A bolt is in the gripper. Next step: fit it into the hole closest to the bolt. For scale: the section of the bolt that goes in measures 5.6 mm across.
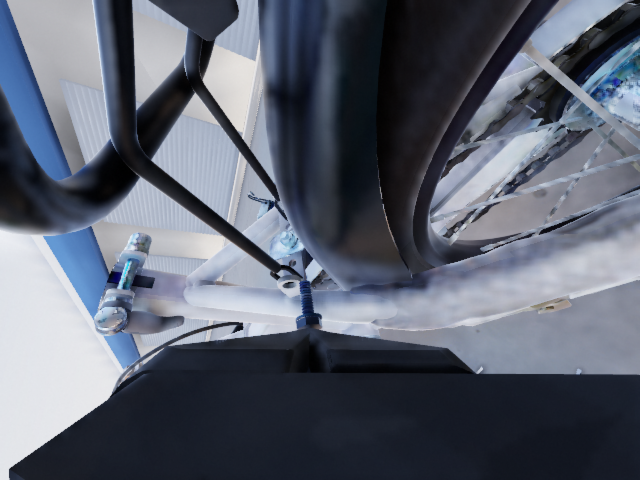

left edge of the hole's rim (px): (282, 286)
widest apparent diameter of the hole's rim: 14 px
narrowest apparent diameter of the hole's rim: 6 px
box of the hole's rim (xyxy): [282, 281, 296, 288]
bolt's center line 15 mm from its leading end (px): (308, 313)
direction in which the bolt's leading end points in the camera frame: [-0.14, -0.79, 0.60]
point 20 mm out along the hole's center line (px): (292, 325)
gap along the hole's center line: 2.3 mm
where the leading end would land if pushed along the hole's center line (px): (304, 278)
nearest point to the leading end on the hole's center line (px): (290, 289)

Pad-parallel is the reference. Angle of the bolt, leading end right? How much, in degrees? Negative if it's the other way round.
-8.0

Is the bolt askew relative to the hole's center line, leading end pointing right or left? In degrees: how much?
0.1° left

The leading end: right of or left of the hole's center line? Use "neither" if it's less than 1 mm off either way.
right

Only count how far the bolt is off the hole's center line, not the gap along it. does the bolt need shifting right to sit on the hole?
no

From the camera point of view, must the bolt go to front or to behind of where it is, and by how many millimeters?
To behind, 5.1 mm

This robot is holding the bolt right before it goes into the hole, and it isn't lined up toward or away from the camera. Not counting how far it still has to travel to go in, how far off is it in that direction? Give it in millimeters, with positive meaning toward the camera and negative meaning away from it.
+5.1 mm
